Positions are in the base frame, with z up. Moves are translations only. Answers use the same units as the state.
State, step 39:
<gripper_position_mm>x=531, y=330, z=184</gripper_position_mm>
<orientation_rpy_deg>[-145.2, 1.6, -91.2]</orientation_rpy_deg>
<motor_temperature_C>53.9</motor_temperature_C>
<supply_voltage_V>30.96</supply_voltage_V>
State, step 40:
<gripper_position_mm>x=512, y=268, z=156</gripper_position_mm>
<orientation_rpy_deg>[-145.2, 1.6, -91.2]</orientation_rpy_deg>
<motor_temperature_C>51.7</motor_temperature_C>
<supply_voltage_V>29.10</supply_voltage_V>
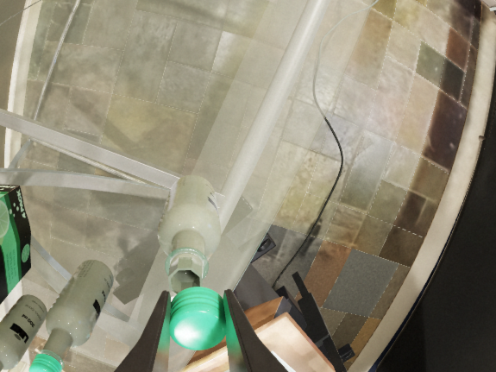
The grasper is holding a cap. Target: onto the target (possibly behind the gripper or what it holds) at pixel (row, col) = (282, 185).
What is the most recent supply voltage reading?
29.10 V
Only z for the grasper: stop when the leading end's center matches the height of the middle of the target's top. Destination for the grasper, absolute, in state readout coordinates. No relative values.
x=512, y=268, z=126
